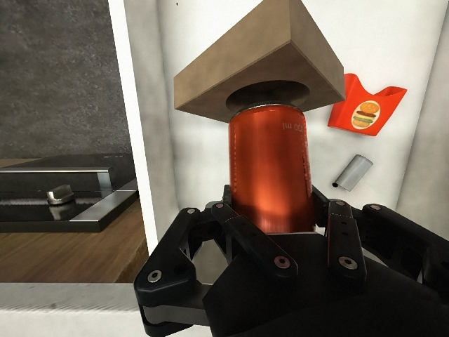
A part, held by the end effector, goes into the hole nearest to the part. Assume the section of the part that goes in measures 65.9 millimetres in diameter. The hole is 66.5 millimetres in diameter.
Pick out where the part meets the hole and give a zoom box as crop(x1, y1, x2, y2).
crop(130, 40, 340, 250)
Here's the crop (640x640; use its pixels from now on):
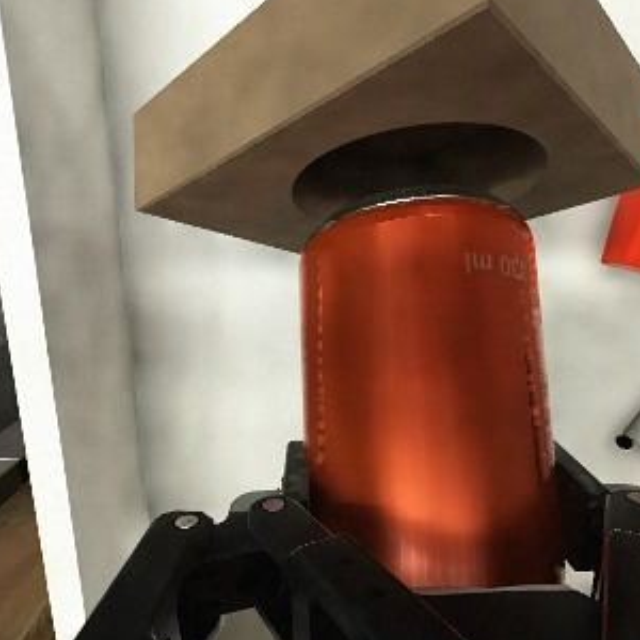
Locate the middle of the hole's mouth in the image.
(413, 188)
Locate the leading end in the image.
(408, 228)
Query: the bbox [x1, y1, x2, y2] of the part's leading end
[315, 180, 508, 263]
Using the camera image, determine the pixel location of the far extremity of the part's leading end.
(410, 261)
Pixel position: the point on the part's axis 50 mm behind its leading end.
(419, 397)
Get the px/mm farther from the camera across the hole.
1.5
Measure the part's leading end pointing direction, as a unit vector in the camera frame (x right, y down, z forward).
[-0.03, -0.99, 0.14]
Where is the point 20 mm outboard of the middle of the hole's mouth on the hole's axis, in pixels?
(416, 260)
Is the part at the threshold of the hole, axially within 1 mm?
no
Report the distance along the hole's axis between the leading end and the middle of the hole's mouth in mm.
6.9 mm
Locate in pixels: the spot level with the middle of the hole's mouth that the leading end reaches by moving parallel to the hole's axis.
(407, 205)
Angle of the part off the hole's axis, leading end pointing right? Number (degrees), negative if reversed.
-1
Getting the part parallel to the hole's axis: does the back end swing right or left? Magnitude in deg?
left, 1 deg
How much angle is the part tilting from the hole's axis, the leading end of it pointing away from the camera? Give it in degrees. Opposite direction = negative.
5
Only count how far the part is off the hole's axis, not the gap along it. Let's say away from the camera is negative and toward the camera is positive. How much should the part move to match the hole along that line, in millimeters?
+12.1 mm
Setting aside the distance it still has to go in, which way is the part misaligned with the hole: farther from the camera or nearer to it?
Farther
